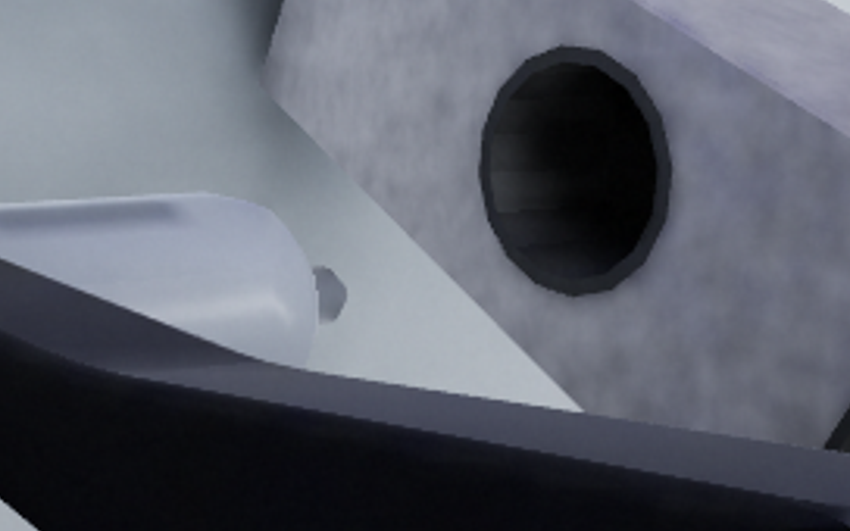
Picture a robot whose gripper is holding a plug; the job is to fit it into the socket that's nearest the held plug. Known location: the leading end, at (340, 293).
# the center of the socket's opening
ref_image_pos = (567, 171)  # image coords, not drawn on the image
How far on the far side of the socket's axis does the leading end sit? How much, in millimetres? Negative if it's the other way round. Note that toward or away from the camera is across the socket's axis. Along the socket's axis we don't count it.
+4.3

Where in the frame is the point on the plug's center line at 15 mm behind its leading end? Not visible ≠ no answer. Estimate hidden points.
(183, 310)

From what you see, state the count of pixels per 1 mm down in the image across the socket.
11.4

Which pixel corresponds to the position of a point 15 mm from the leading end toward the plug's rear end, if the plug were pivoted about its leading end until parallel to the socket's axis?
(183, 309)

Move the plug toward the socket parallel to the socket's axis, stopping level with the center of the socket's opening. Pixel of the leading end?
(541, 273)

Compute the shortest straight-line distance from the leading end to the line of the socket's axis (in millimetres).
9.9 mm
